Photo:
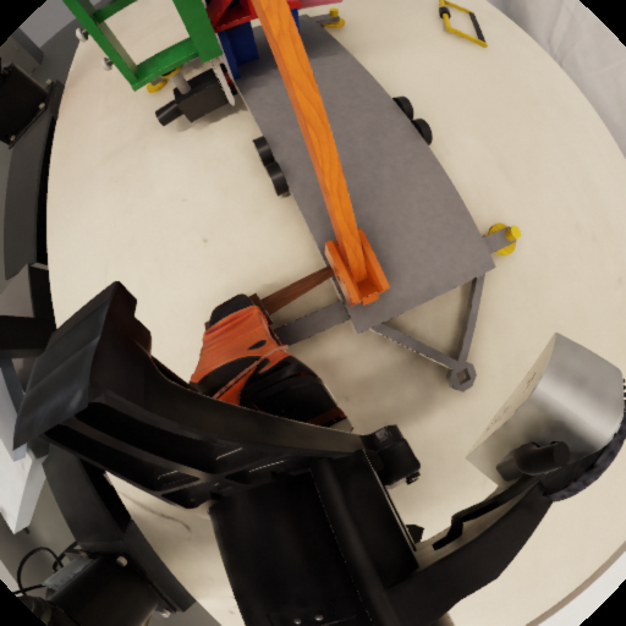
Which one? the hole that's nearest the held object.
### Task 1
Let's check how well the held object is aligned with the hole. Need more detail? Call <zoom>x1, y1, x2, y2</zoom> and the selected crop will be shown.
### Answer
<zoom>260, 210, 390, 340</zoom>
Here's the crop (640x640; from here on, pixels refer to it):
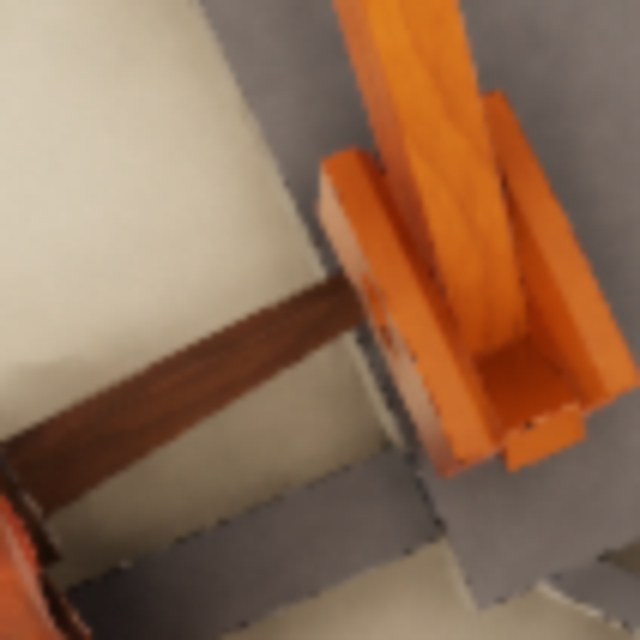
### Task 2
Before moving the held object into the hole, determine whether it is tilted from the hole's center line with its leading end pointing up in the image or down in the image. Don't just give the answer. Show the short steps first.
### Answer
Leading end at (354, 294)
30 mm back along its center line: (104, 434)
If it were straight, that would be at (95, 413)
The difference has a component of 22.9 px down in the image
At about 9.58 px/mm, that's 22.9 / 9.58 = 2.4 mm
Its back end leans asin(2.4 / 30) = 5° that way, so its leading end points up in the image
Answer: up
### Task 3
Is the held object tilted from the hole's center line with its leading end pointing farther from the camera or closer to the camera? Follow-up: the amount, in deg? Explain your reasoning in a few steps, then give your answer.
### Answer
If it were straight, the held object would be seen about 84° from end-on
It's seen about 79° from end-on
Its back end leans 84 - 79 = 5° closer to the camera, so its leading end points farther from the camera
Answer: farther, 5 deg
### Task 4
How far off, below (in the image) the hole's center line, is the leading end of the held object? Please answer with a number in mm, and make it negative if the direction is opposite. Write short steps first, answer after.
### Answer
Leading end at (354, 294), hole at (378, 311)
Gap along the axis ≈ 1.2 mm
Pushed straight in, it lands at (365, 290)
Its miss has a component of 25.3 px up in the image
Scale that way ≈ 9.6 px/mm
Offset = 25.3 / 9.6 = 2.6 mm
Answer: -2.6
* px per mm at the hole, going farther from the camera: 1.1
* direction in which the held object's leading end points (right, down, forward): [0.87, -0.49, 0.06]
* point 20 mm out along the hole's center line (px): (202, 392)
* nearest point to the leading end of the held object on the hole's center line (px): (368, 316)
